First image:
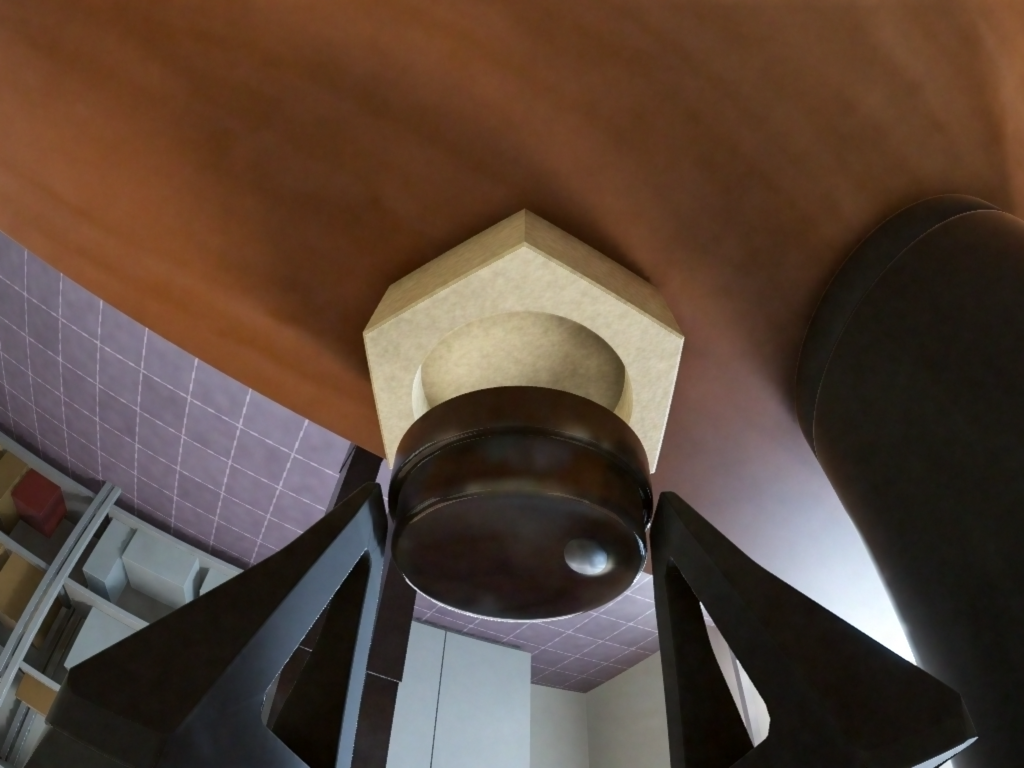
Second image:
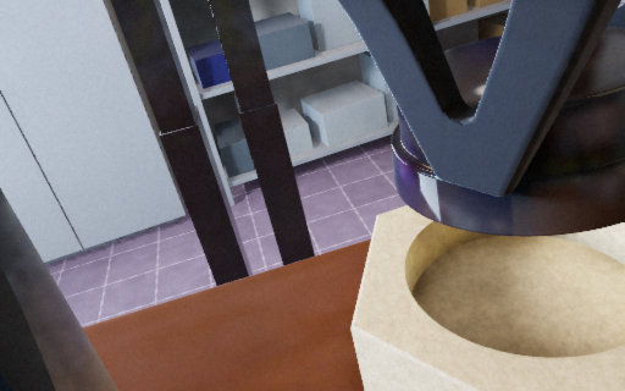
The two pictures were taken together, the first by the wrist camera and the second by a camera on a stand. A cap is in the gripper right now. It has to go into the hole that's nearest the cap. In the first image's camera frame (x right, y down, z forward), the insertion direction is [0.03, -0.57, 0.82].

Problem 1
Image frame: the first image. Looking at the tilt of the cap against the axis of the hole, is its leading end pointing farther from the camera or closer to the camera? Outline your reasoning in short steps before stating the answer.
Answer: Leading end at (521, 486)
20 mm back along its center line: (518, 556)
If it were straight, that would be at (519, 553)
The difference has a component of 3.2 px farther from the camera
At about 2.7 px/mm, that's 3.2 / 2.7 = 1.2 mm
Its tail end leans asin(1.2 / 20) = 3° that way, so its leading end points closer to the camera
=> Closer
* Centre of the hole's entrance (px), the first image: (522, 410)
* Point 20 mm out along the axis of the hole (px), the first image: (521, 458)
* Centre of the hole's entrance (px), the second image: (527, 261)
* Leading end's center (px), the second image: (527, 161)
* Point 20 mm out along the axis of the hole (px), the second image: (528, 197)
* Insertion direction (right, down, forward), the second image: [0.20, 0.85, 0.49]
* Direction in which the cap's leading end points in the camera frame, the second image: [0.23, 0.86, 0.45]
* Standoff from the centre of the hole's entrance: 29.9 mm
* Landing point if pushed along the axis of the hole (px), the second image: (526, 261)
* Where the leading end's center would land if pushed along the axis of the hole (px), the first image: (522, 411)
